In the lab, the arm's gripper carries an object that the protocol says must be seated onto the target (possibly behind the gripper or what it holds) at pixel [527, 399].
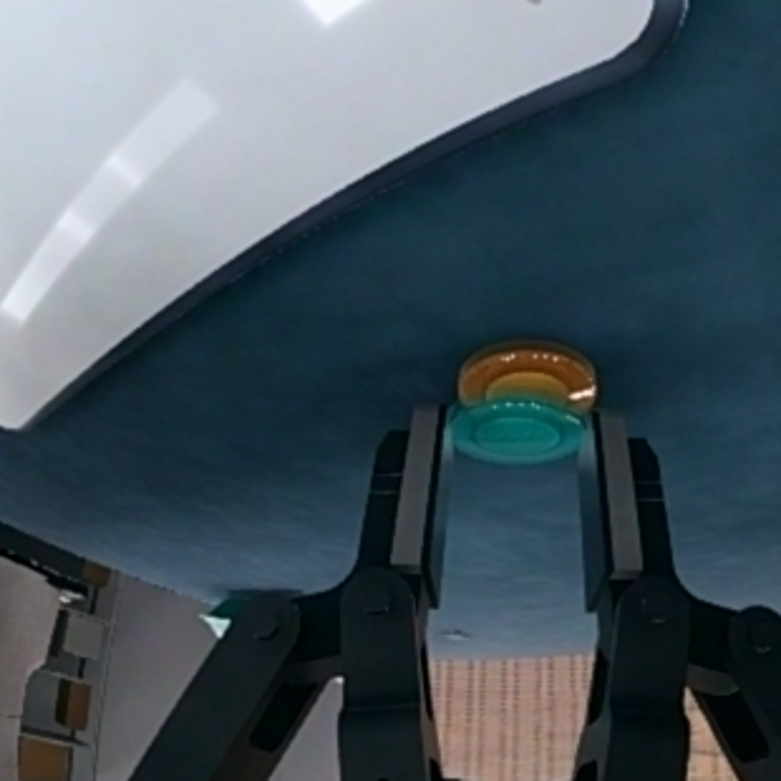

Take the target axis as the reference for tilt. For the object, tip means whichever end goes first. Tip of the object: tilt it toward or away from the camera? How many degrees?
Away, 3.4°

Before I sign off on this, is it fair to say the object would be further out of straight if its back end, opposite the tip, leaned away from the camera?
Yes

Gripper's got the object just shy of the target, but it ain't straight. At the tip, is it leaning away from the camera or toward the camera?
Toward

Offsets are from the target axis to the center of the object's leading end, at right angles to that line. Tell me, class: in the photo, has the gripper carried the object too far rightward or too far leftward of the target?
It has carried it too far leftward.

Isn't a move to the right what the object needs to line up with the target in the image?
Yes

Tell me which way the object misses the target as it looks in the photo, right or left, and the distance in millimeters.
Left, 2.1 millimeters

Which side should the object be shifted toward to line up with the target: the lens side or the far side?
the lens side

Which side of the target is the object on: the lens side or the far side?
the far side

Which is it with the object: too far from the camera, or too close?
Too far from the camera, 1.9 mm.
